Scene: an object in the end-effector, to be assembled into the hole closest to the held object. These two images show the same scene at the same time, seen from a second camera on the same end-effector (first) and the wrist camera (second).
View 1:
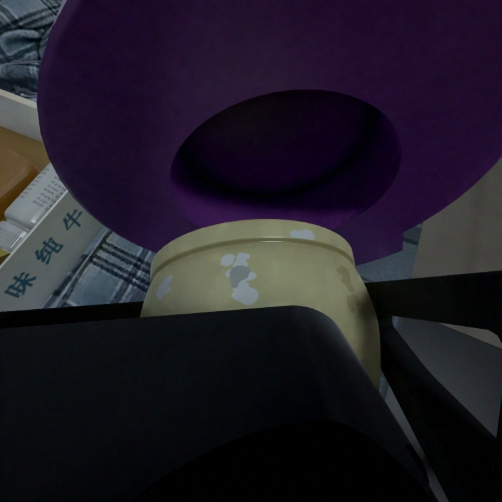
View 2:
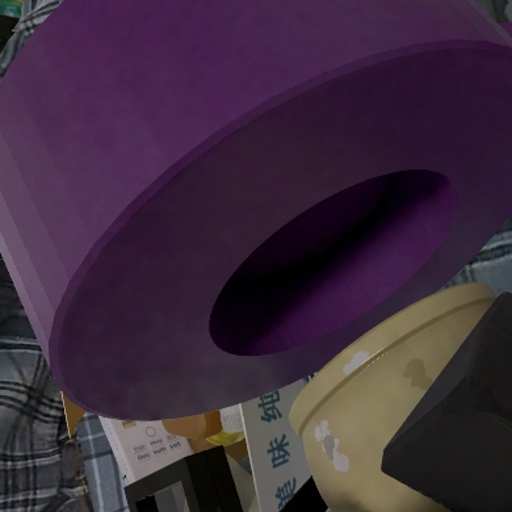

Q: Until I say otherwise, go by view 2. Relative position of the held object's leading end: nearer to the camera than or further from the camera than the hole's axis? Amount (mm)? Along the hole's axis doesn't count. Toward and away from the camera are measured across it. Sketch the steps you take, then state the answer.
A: View 2: leading end at [392, 355], hole at [343, 272]
View 1: leading end at [252, 268], hole at [282, 191]
Let g be the gap along the axis, d the offset away from view 2's camera, and s the offset to the right in view 2
s ≈ -1.5 mm
In view 2 it looks 28.6 mm out along the axis: 0.92 g + 0.4 d = 28.6
In view 1 it looks -15.0 mm across the axis (right is positive): -0.71 d + 0.7 s = -15.0
Solving: g = 22.5 mm, d = 19.6 mm
So: Further, 19.6 mm
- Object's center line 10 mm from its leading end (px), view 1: [254, 294]
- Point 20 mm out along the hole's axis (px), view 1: [289, 240]
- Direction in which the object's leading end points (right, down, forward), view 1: [-0.07, -0.90, 0.44]
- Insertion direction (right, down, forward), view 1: [-0.07, -0.90, 0.44]
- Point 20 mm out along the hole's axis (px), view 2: [382, 329]
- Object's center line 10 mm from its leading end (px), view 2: [411, 382]
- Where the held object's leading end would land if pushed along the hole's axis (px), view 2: [353, 296]
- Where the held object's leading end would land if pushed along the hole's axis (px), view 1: [248, 216]
